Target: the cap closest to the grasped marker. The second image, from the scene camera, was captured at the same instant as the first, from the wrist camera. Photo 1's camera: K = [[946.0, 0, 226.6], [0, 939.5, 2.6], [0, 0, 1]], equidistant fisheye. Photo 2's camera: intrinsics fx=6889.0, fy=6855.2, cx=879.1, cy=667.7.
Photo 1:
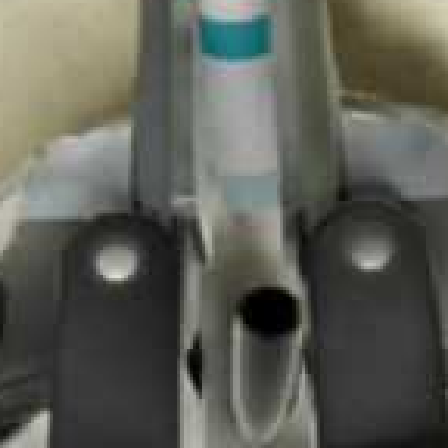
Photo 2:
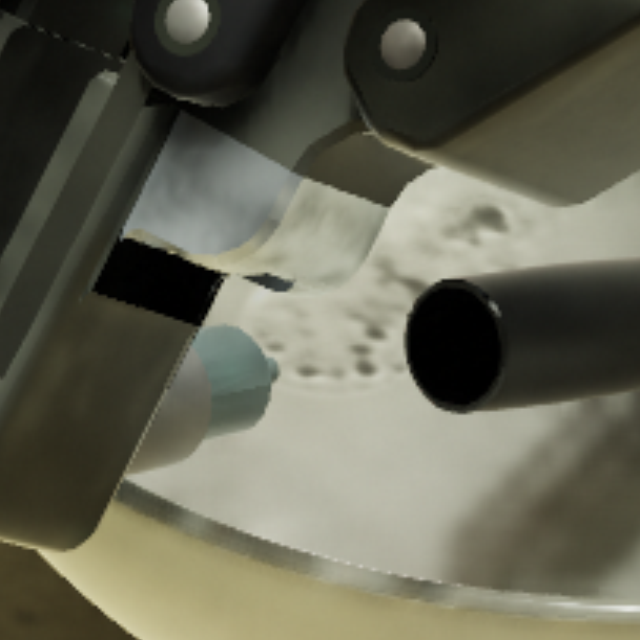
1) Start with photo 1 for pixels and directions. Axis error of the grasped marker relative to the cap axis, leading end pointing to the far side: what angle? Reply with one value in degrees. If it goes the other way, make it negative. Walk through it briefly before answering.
If it were straight, the grasped marker would be seen about 40° from end-on
It's seen about 40° from end-on
Its rear end leans 40 - 40 = 0°
Answer: 0
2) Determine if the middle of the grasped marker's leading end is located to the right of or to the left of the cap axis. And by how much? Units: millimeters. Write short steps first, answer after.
Leading end at [251, 218], cap at [270, 310]
Gap along the axis ≈ 30.4 mm
Pushed straight in, it lands at [246, 323]
Its miss has a component of 22.9 px left
Scale that way ≈ 5.51 px/mm
Offset = 22.9 / 5.51 = 4.2 mm
Answer: 4.2 mm left
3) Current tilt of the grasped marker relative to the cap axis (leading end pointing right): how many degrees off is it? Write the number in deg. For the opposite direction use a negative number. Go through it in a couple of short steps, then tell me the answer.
Leading end at [251, 218]
30 mm back along its center line: [240, 76]
If it were straight, that would be at [259, 77]
The difference has a component of 18.5 px left
At about 7.39 px/mm, that's 18.5 / 7.39 = 2.5 mm
Its rear end leans asin(2.5 / 30) = 5° that way, so its leading end points right
Answer: 5
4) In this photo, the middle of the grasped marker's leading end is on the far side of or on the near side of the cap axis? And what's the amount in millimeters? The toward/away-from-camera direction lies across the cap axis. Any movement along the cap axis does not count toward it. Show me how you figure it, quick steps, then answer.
Photo 1: leading end at [251, 218], cap at [270, 310]
Photo 2: leading end at [273, 369], cap at [454, 346]
Let g be the gap along the axis, d the offset away from photo 1's camera, and s the offset to the right in photo 1
s ≈ -4.2 mm
In photo 1 it looks 14.4 mm out along the axis: 0.56 g + 0.83 d + 0.02 s = 14.4
In photo 2 it looks -0.1 mm across the axis (down is positive): 0.79 d - 0.61 s = -0.1
Solving: g = 30.9 mm, d = -3.4 mm
Answer: 3.4 mm to the near side
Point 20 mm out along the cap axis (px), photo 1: [275, 244]
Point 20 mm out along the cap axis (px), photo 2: [307, 365]
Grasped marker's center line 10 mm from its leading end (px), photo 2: [202, 384]
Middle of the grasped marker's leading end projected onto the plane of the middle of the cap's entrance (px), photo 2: [499, 339]
